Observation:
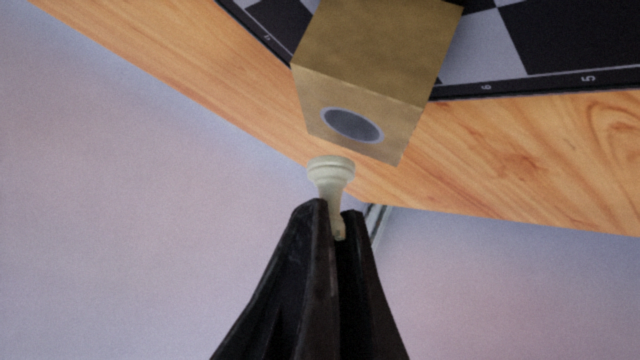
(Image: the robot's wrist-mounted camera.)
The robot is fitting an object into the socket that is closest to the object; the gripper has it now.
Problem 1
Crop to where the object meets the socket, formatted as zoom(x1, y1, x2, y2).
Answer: zoom(260, 70, 450, 260)
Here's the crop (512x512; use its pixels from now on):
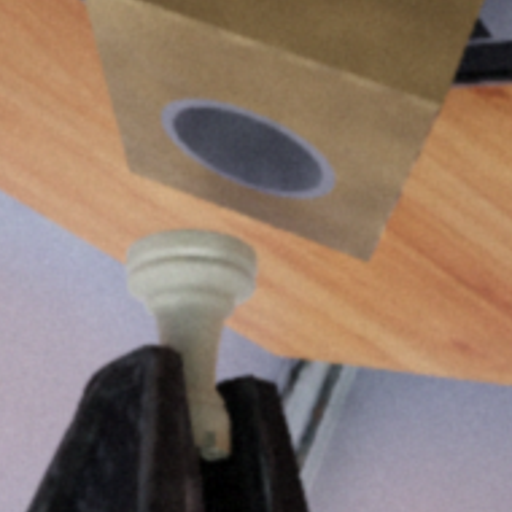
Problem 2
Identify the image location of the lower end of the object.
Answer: [192, 254]
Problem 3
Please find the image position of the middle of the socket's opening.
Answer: [246, 151]
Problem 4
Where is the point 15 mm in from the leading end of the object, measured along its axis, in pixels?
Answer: [188, 360]
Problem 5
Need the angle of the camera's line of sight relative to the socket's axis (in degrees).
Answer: 68°
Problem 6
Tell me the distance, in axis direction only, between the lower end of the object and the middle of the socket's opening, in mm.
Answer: 14 mm
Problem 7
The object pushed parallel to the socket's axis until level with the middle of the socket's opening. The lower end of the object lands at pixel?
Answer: [232, 162]
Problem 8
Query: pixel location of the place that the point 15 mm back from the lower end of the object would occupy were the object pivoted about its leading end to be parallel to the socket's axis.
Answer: [148, 354]
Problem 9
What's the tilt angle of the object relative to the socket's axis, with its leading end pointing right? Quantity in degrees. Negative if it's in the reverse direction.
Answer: -20
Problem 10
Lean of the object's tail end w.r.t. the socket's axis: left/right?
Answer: right
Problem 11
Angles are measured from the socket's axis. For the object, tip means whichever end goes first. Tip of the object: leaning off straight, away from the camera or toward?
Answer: Away
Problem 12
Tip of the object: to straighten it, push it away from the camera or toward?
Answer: Toward
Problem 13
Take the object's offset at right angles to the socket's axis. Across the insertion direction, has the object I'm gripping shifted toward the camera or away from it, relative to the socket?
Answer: It has shifted away from the camera.
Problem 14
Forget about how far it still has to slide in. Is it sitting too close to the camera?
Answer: No
